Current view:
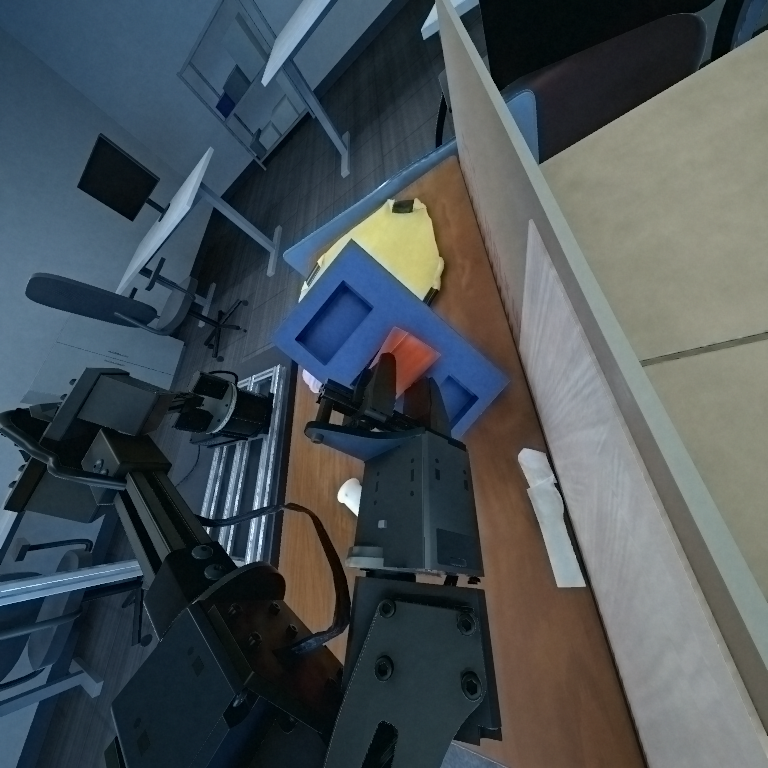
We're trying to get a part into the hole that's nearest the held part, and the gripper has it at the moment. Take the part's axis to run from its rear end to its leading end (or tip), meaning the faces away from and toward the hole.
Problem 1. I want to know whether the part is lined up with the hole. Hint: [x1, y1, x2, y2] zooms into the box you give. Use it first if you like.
[300, 300, 460, 460]
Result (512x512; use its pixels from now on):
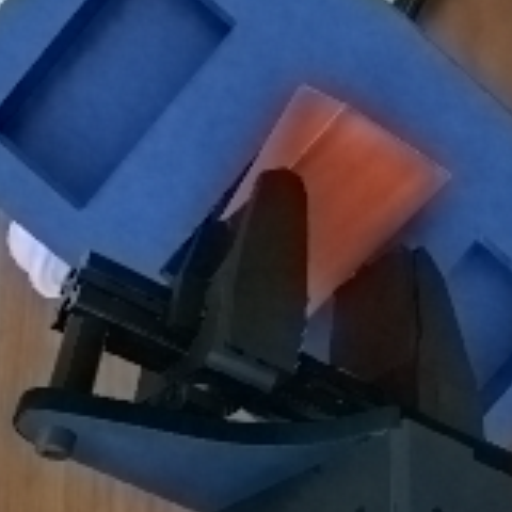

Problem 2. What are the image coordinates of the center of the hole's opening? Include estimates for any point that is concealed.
(281, 222)

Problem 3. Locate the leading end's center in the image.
(284, 223)

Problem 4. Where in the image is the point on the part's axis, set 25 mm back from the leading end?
(321, 260)

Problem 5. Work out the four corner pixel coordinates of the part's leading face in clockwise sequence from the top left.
(300, 82), (399, 146), (270, 348), (168, 301)

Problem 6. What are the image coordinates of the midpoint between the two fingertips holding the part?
(324, 224)

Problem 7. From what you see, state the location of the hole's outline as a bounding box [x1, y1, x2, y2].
[155, 86, 409, 355]

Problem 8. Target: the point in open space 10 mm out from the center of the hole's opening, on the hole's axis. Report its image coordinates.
(283, 224)

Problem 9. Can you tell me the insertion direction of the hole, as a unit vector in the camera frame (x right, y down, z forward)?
[-0.02, -0.08, 1.00]

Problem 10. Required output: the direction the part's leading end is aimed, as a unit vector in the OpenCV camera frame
[-0.28, -0.36, 0.89]

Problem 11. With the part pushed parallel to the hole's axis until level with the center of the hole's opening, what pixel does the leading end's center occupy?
(283, 222)

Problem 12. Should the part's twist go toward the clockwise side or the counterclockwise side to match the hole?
clockwise

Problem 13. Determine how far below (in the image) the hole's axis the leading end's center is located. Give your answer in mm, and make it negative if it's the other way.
0

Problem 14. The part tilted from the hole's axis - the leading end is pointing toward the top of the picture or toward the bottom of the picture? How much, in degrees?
up, 16°

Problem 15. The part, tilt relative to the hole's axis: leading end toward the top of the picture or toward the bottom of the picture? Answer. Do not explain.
up

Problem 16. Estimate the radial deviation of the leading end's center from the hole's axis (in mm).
0 mm
